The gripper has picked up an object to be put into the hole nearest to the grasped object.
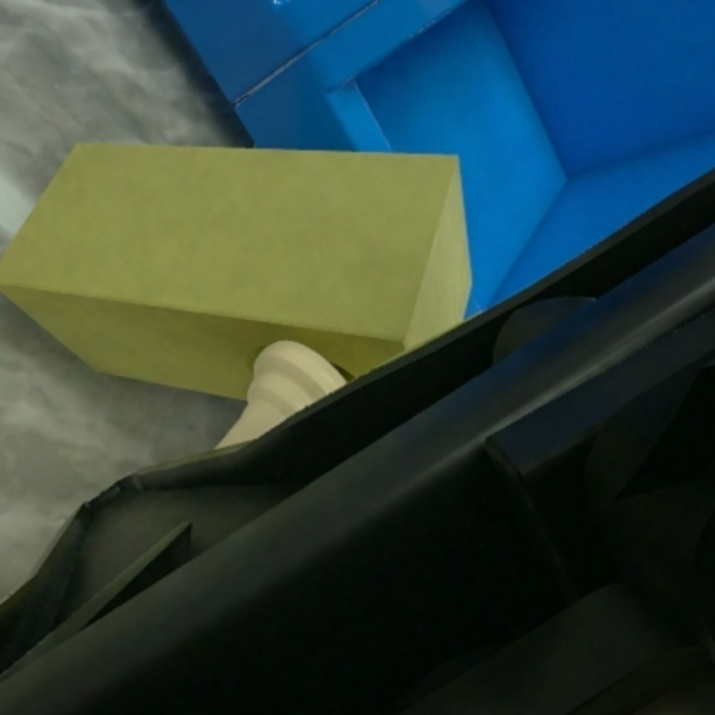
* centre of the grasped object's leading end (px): (315, 391)
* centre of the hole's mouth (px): (304, 379)
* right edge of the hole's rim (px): (365, 400)
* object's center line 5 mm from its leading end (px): (297, 407)
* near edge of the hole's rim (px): (312, 354)
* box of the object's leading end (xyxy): [268, 338, 366, 441]
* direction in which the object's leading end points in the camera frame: [0.64, -0.56, 0.52]
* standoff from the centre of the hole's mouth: 6 mm
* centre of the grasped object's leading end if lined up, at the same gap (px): (295, 406)
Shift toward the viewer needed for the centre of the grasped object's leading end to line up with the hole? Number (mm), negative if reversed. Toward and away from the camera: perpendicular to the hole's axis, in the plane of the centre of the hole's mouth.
-12
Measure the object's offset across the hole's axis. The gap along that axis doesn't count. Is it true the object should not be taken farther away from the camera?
No
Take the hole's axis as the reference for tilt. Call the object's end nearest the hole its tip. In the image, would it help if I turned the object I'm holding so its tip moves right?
No
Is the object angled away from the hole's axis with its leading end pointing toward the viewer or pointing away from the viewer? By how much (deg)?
9° away
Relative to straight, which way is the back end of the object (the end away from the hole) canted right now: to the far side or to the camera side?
Camera side
